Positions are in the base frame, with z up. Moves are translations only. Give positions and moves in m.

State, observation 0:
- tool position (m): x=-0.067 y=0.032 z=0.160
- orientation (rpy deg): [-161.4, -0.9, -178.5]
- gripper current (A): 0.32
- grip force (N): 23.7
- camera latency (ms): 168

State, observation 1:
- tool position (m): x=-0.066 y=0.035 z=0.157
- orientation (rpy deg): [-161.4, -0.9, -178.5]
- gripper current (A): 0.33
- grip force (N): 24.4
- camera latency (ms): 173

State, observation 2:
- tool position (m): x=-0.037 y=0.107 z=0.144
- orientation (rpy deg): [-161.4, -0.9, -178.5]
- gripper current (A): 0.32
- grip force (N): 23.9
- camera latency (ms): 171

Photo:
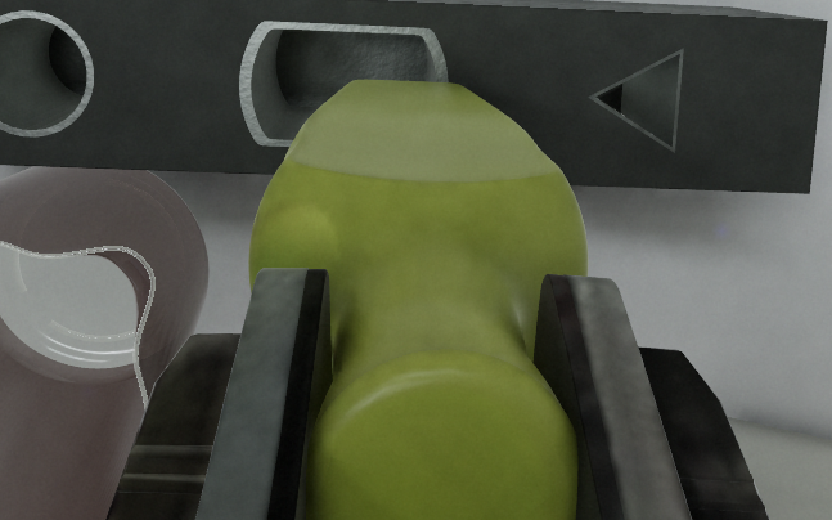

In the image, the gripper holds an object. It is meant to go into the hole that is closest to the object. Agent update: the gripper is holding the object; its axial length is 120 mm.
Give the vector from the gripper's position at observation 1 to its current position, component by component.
x=0.029 y=0.072 z=-0.013
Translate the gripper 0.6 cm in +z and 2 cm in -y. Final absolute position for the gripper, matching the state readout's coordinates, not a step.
x=-0.037 y=0.087 z=0.150
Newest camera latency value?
171 ms
